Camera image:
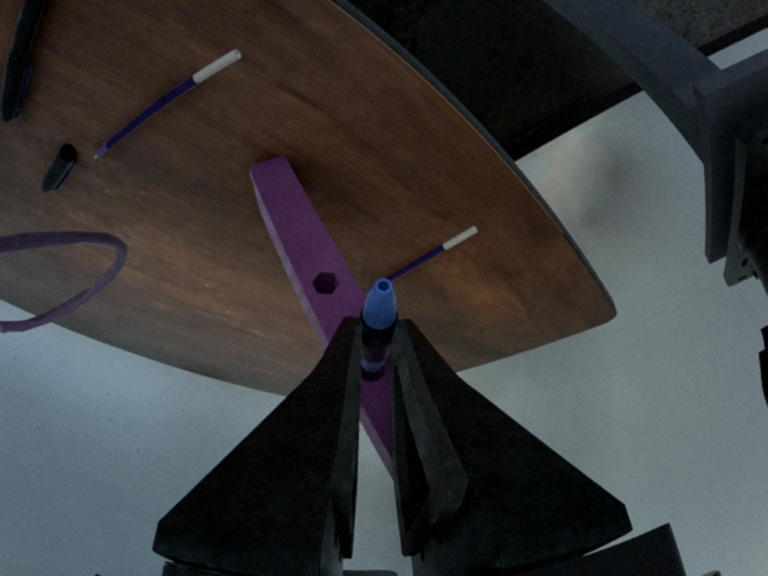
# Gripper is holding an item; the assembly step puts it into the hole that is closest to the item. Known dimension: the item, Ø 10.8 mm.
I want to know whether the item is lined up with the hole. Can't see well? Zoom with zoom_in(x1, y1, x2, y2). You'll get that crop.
zoom_in(320, 310, 420, 410)
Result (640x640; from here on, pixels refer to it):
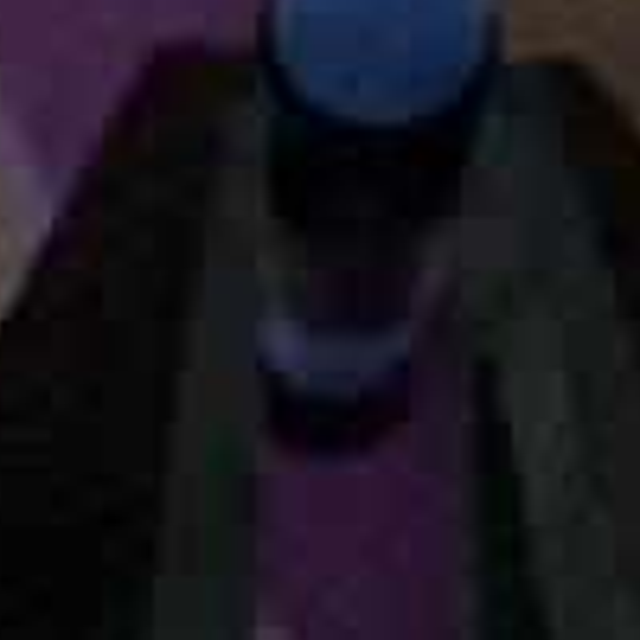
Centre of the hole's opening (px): (325, 360)
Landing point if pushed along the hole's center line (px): (333, 328)
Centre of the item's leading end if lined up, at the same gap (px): (325, 358)
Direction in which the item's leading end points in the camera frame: [-0.08, 0.51, 0.86]
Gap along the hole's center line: 0 mm
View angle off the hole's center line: 18°
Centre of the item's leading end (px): (333, 326)
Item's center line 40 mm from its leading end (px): (381, 16)

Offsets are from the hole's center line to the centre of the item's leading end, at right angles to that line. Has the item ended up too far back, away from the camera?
Yes
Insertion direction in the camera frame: [-0.07, 0.50, 0.86]
